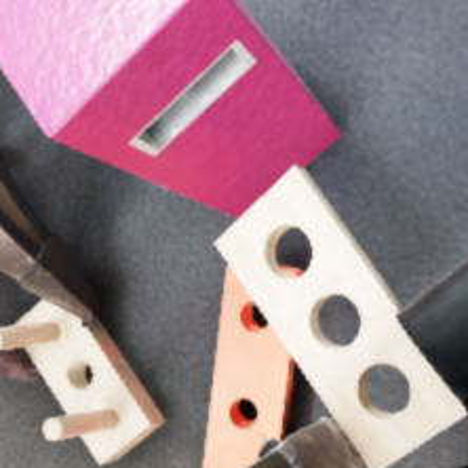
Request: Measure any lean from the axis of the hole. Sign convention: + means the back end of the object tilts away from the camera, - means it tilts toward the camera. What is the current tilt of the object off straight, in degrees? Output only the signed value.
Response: +2
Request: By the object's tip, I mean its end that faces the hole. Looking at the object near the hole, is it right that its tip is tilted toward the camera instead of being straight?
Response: Yes
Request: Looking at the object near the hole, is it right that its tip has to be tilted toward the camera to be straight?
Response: No
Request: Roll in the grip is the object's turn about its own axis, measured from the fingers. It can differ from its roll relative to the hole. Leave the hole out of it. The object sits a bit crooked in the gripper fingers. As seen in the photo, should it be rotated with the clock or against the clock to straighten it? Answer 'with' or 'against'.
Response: with
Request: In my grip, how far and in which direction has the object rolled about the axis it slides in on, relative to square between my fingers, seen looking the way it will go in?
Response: 8° counterclockwise
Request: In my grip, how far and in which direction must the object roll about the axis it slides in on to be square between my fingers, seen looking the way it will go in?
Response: 8° clockwise
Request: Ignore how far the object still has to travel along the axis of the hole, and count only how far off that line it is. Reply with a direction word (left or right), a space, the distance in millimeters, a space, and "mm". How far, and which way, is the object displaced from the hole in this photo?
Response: left 1.7 mm
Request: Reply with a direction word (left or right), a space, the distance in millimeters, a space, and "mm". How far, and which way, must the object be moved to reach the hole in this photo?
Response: right 1.7 mm
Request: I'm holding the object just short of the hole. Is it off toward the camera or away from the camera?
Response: It's off toward the camera.
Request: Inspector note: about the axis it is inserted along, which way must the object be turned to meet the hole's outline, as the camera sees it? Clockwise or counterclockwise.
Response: clockwise
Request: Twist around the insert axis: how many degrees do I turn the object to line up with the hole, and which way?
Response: 8°, clockwise
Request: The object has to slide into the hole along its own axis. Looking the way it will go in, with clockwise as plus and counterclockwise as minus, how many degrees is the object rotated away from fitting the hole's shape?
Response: -8°
